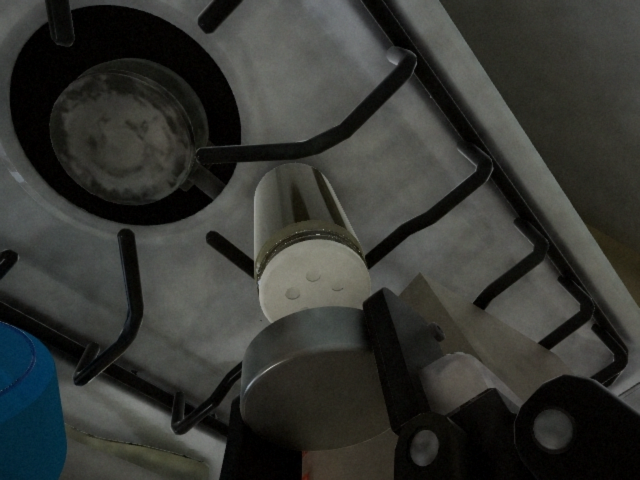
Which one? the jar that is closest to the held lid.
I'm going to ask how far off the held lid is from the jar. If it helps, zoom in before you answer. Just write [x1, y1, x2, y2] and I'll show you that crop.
[170, 170, 480, 480]
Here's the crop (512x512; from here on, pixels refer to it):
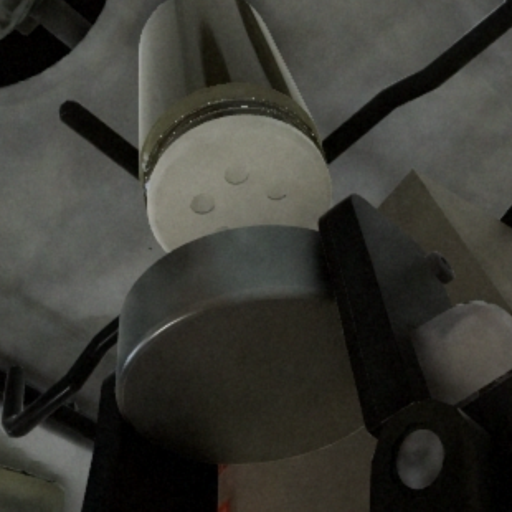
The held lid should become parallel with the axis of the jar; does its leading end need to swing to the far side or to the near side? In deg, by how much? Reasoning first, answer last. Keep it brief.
Leading end at (254, 319)
10 mm back along its center line: (261, 372)
If it were straight, that would be at (264, 366)
The difference has a component of 6.0 px to the far side
At about 4.54 px/mm, that's 6.0 / 4.54 = 1.3 mm
Its back end leans asin(1.3 / 10) = 7° that way, so its leading end points to the near side
=> Far side, 7°
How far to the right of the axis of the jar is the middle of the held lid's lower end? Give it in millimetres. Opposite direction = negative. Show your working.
Leading end at (254, 319), jar at (241, 206)
Gap along the axis ≈ 31.8 mm
Pushed straight on, it lands at (230, 210)
Its miss has a component of 11.4 px left
Scale that way ≈ 4.77 px/mm
Offset = 11.4 / 4.77 = 2.4 mm
=> -2.4
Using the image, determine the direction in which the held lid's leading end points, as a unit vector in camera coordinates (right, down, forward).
[-0.11, -0.57, 0.81]
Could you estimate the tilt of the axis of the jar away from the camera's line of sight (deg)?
36°
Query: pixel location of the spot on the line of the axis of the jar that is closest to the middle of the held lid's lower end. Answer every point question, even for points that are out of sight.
(267, 315)
